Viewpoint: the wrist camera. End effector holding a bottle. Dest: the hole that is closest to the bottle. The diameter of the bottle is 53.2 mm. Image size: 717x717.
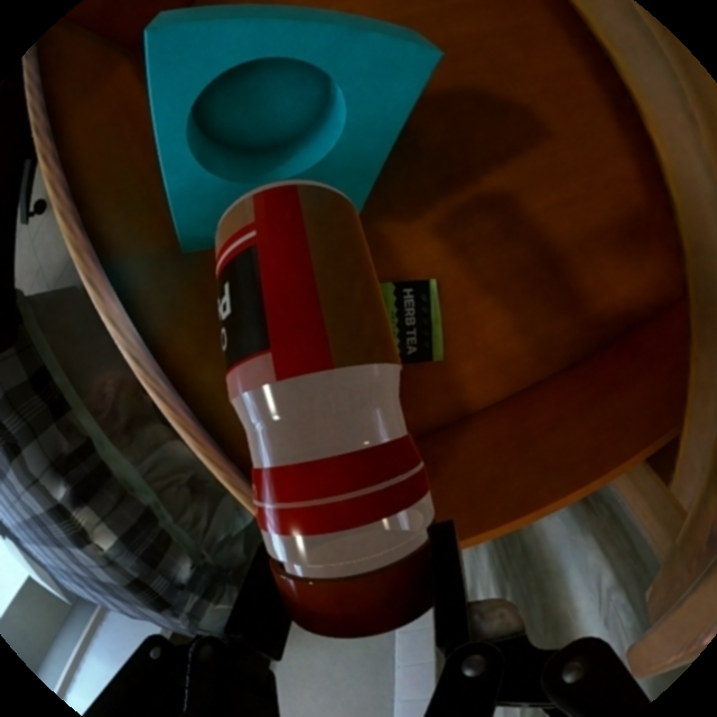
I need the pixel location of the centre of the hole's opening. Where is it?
(267, 127)
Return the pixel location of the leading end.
(286, 226)
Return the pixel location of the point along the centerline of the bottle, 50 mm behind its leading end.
(309, 353)
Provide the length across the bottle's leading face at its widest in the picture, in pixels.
136 px
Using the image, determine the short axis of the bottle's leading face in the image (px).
83 px
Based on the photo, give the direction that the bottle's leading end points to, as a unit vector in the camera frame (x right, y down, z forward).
[-0.23, -0.95, 0.21]
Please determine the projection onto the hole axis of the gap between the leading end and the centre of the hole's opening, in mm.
26.9 mm
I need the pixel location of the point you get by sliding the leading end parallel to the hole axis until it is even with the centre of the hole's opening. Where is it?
(276, 180)
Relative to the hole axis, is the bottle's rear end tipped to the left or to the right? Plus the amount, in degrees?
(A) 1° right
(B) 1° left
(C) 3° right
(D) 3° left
D
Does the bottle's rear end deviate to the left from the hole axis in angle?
yes
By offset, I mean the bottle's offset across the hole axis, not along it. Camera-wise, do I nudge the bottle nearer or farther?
nearer
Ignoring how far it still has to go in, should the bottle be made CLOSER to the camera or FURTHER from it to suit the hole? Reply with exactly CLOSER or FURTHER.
CLOSER
